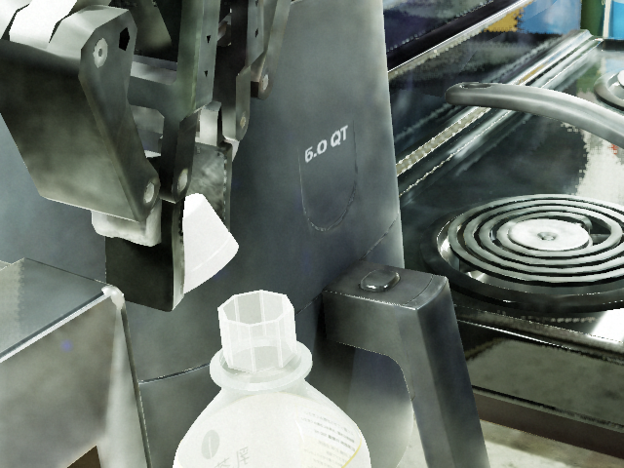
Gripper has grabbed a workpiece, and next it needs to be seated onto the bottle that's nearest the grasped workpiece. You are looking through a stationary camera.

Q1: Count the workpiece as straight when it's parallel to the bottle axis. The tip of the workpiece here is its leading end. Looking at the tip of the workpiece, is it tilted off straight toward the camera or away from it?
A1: Toward

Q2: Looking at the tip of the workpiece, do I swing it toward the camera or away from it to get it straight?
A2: Away

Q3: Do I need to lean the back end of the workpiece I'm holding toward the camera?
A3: Yes.

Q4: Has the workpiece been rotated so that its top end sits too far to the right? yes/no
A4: no

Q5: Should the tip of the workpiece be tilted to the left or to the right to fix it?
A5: The tip should be tilted to the left.

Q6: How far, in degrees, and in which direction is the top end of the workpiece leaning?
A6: 26.3° to the left

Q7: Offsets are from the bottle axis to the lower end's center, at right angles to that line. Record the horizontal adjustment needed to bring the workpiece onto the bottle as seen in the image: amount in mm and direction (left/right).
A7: 16 mm right

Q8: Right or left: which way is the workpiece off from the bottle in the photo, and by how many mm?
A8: Left, 16 mm

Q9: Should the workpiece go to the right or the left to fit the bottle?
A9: It should go to the right.
